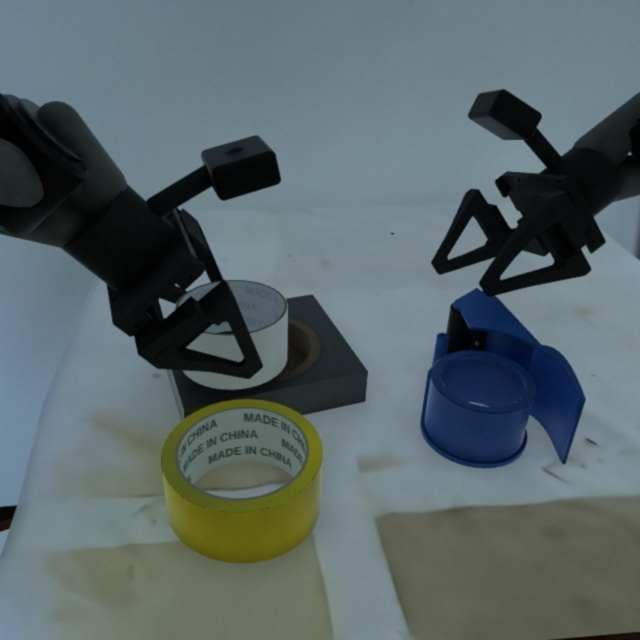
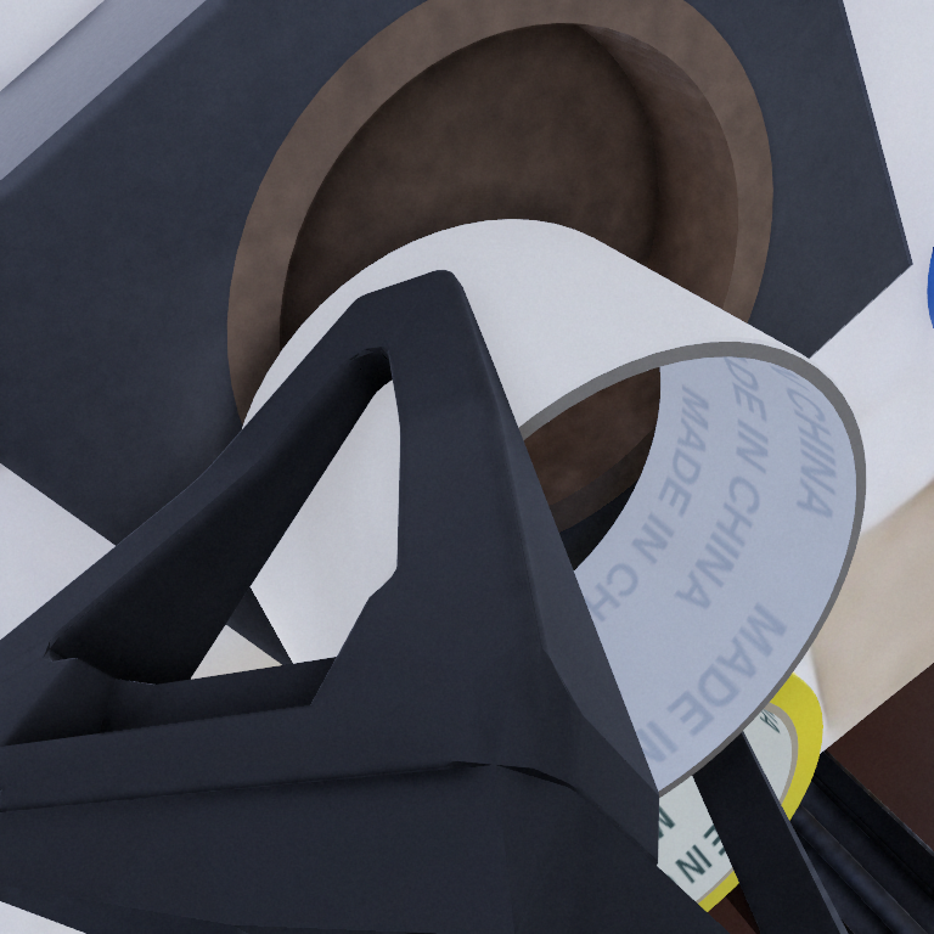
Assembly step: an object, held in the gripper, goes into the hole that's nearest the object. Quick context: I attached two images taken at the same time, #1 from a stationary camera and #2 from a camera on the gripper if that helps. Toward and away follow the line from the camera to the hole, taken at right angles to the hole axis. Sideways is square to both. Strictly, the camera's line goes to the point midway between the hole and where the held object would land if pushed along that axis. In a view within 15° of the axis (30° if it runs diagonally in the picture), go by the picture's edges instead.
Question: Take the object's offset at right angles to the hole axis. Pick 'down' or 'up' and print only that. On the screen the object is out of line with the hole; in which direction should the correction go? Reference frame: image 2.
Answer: up
